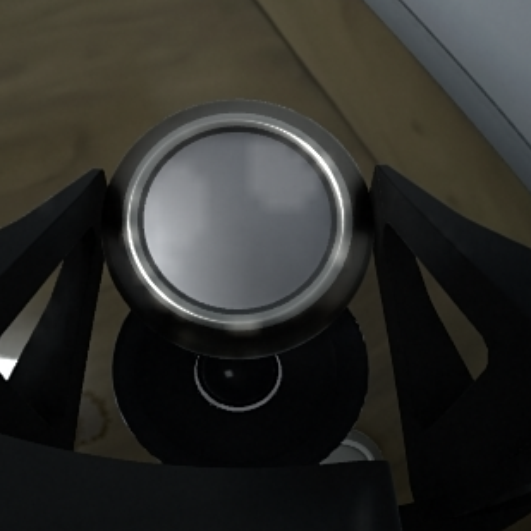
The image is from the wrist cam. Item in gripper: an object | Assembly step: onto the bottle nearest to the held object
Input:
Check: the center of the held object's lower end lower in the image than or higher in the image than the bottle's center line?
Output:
higher
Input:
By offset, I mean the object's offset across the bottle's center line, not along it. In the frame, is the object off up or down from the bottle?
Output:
up
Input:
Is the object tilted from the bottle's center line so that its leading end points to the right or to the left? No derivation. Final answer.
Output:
right
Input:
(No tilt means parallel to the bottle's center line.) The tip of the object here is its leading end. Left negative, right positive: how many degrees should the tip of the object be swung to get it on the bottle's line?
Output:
-4°
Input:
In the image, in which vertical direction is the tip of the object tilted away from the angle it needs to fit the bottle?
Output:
Up
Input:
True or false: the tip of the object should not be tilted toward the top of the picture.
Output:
True
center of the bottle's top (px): (242, 370)
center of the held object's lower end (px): (237, 227)
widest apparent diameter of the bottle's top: 260 px
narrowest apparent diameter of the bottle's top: 233 px
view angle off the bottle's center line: 4 deg
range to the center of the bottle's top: 11.7 cm
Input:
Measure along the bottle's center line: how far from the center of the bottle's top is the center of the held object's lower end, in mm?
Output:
Hard to tell from nearly end-on: roughly 1 to 14 mm. A look from the side would settle it.
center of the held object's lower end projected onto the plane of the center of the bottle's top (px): (235, 234)
